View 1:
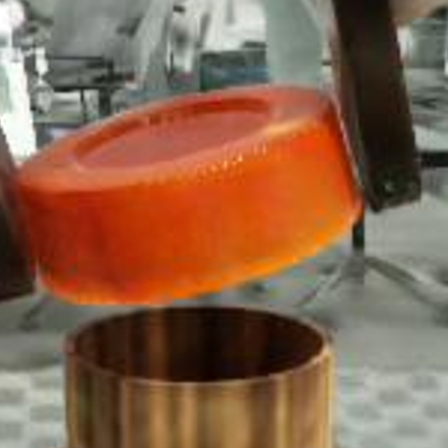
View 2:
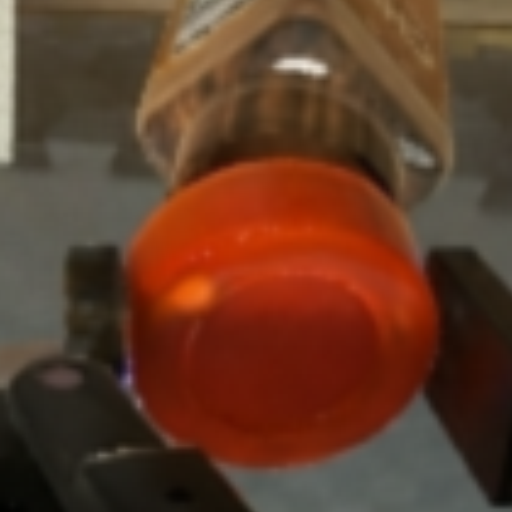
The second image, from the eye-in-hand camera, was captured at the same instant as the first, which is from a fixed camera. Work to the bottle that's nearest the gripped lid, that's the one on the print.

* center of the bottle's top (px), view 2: (280, 229)
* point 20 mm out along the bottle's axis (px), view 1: (199, 198)

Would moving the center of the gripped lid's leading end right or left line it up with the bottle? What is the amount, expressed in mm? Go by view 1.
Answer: left, 0.2 mm

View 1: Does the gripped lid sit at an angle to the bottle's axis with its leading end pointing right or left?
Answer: right

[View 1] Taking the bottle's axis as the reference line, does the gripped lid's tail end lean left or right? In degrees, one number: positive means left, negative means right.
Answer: 13
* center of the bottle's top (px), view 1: (200, 341)

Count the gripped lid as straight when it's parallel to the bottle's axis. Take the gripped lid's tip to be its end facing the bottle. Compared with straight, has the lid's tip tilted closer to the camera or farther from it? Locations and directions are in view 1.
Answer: Farther from the camera.
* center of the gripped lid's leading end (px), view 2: (271, 290)
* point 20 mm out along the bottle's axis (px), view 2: (268, 313)
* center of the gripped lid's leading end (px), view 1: (201, 239)
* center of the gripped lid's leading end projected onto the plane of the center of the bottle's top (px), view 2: (279, 231)
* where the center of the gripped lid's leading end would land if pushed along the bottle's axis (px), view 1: (201, 340)
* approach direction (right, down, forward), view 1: [-0.01, 0.97, 0.25]
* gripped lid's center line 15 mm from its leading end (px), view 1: (174, 134)
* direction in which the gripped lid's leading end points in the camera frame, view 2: [0.00, -0.51, 0.86]

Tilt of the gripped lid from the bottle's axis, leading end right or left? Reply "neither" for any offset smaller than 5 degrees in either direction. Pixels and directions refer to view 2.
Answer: left
